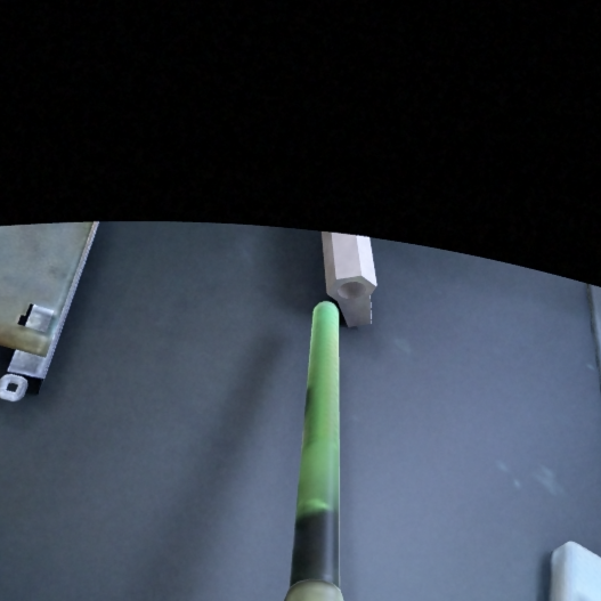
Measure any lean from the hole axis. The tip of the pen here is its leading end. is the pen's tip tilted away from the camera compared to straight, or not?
yes
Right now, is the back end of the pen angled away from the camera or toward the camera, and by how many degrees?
Toward the camera, 18 degrees
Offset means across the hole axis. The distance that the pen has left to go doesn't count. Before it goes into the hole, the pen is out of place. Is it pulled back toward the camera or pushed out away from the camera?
Pulled back
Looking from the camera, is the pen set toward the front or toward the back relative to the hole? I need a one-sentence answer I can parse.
It is set toward the front.
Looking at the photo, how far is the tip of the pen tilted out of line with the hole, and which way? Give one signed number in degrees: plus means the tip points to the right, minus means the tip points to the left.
4°
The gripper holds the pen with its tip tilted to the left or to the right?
The tip is tilted to the right.
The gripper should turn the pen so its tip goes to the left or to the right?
So the tip goes to the left.
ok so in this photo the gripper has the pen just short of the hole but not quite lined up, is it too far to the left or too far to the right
too far to the left
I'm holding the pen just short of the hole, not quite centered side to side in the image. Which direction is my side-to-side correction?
Rightward.
